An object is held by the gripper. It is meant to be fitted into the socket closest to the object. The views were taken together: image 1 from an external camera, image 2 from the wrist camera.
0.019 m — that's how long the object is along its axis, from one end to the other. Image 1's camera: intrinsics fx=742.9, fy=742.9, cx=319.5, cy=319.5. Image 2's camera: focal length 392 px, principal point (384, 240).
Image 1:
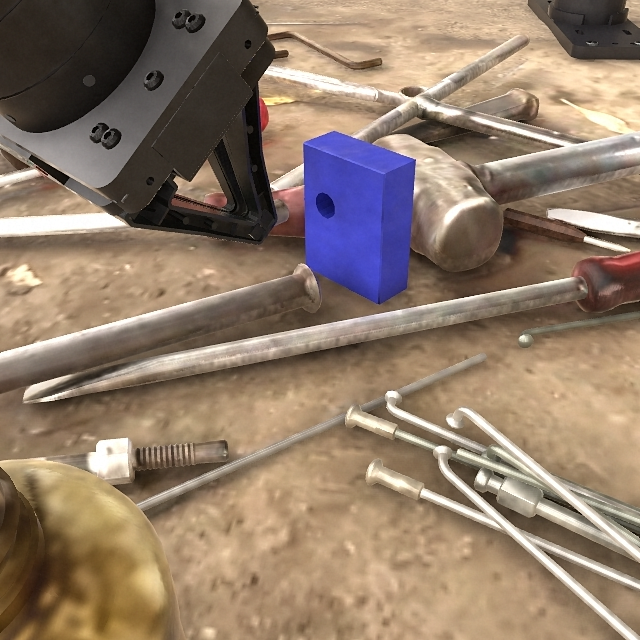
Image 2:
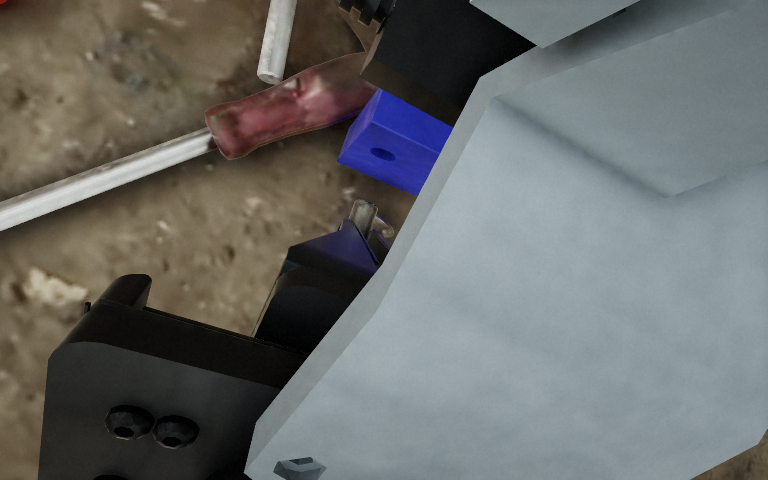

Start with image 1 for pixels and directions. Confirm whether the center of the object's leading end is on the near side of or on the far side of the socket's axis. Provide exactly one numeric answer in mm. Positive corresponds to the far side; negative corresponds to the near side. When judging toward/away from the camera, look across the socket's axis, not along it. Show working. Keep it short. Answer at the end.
Image 1: leading end at (282, 209), socket at (325, 205)
Image 2: leading end at (367, 203), socket at (382, 154)
Let g be the gap along the axis, d the offset away from image 1's camera, and s the offset downward in image 1
s ≈ -5.9 mm
In image 1 it looks 17.0 mm out along the axis: 0.77 g + 0.63 d + 0.01 s = 17.0
In image 2 it looks 0.6 mm across the axis (right is positive): -0.93 d + 0.37 s = 0.6
Solving: g = 24.6 mm, d = -3.0 mm
Answer: -3.0
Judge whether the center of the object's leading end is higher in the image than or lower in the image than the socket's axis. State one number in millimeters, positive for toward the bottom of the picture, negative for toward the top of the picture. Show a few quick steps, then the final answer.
Leading end at (282, 209), socket at (325, 205)
Gap along the axis ≈ 24.5 mm
Pushed straight in, it lands at (323, 191)
Its miss has a component of 13.6 px toward the top of the picture
Scale that way ≈ 2.33 px/mm
Offset = 13.6 / 2.33 = 5.8 mm
Answer: -5.8
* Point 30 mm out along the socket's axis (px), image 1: (274, 228)
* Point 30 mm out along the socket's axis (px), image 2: (360, 218)
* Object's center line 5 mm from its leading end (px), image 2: (363, 215)
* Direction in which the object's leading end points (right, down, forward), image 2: [0.32, -0.93, 0.16]
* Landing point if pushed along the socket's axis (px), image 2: (386, 149)
